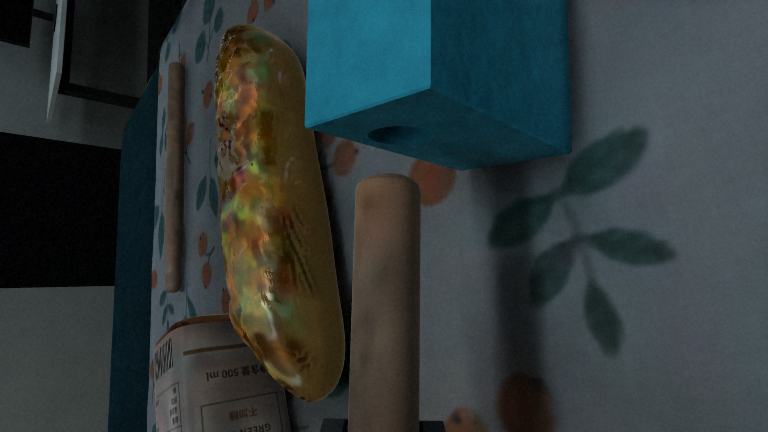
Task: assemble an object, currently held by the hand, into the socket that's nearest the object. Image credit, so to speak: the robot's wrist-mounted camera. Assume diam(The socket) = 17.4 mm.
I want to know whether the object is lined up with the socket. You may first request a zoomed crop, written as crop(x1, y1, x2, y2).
crop(190, 0, 570, 380)
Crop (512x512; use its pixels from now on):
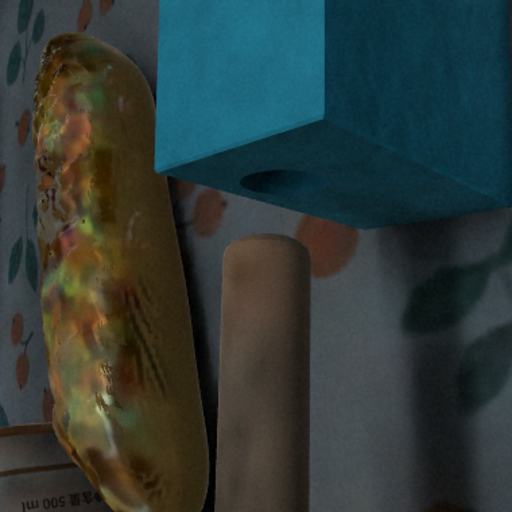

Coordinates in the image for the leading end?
(267,235)

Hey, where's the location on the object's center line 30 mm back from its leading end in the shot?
(264,404)

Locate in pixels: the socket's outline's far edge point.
(283,195)

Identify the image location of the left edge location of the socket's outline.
(239,183)

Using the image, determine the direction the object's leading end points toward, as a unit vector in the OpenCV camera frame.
[0.02, -0.99, 0.17]

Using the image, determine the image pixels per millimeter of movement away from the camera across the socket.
1.4

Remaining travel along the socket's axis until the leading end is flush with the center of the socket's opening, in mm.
12.0 mm

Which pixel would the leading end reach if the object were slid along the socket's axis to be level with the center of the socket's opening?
(268,171)

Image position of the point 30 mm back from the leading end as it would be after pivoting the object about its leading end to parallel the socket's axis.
(265,403)

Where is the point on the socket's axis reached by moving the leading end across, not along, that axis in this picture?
(283,243)

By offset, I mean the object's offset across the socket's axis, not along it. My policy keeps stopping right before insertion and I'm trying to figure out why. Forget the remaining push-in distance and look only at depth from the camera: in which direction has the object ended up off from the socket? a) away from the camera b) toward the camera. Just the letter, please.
b

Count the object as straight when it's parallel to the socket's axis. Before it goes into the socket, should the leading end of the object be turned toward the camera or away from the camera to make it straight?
toward

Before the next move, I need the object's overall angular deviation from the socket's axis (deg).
3.9 degrees
